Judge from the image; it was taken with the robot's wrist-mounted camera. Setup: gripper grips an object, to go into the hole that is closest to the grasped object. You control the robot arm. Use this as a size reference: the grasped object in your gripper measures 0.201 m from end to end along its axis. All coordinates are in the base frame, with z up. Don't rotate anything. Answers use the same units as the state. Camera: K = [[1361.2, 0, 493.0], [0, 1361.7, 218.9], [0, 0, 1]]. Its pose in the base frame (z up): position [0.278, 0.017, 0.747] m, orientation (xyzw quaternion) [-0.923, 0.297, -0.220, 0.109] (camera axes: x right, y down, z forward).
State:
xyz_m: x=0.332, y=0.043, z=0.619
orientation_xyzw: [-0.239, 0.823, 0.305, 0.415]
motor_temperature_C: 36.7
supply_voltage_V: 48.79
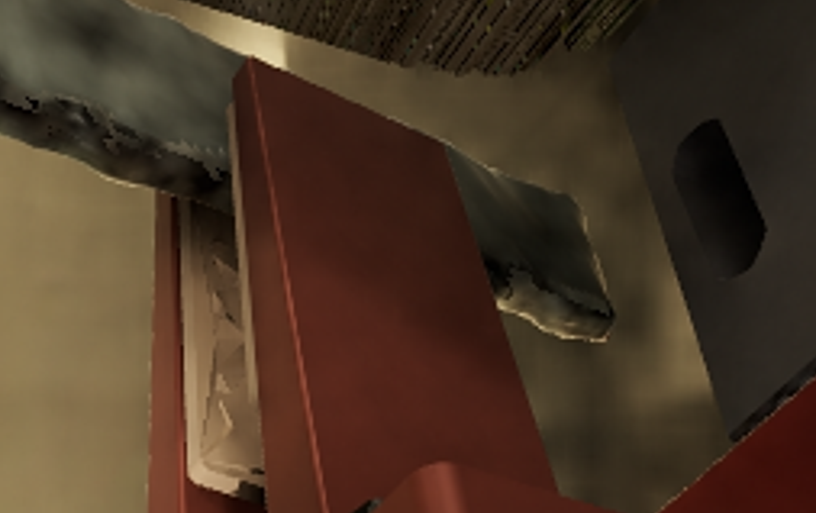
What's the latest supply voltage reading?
48.79 V
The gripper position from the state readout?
x=0.332, y=0.043, z=0.619
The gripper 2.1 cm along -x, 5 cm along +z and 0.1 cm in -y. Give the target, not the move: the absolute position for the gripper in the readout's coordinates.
x=0.311, y=0.042, z=0.669
